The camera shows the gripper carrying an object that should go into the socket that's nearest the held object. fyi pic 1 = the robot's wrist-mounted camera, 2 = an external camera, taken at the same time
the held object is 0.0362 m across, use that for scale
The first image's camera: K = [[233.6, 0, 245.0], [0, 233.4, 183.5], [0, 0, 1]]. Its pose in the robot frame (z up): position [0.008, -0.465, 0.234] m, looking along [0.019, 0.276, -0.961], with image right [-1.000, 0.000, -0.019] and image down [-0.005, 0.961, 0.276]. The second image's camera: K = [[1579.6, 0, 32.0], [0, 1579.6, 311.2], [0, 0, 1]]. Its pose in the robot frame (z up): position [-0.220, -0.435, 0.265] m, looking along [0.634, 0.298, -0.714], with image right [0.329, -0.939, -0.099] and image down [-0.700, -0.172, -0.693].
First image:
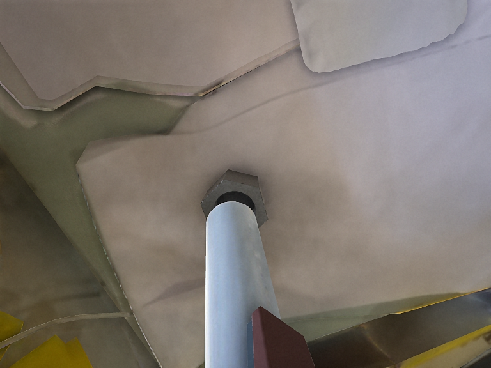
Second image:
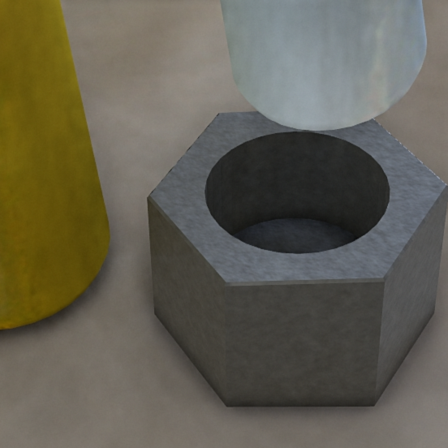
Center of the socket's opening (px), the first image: (234, 211)
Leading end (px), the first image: (231, 221)
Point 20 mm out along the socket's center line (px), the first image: (232, 221)
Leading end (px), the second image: (329, 66)
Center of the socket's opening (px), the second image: (296, 190)
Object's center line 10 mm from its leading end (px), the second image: (323, 27)
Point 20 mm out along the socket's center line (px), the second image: (298, 114)
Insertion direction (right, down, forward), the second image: [0.10, 0.69, 0.71]
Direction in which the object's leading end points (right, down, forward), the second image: [0.25, 0.61, 0.75]
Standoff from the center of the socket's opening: 32.3 mm
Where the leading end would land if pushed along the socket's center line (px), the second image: (324, 193)
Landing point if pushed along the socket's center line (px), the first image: (234, 205)
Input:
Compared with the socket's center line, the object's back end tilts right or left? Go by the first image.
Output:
Right
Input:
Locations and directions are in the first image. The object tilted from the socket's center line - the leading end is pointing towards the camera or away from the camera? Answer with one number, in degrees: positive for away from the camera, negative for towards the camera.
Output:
-5
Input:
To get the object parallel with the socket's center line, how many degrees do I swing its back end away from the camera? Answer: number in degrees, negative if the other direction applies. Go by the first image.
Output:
-5
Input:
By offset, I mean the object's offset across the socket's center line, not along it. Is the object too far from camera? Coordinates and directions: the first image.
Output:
No
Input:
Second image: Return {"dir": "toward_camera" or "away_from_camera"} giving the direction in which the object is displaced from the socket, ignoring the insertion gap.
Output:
{"dir": "toward_camera"}
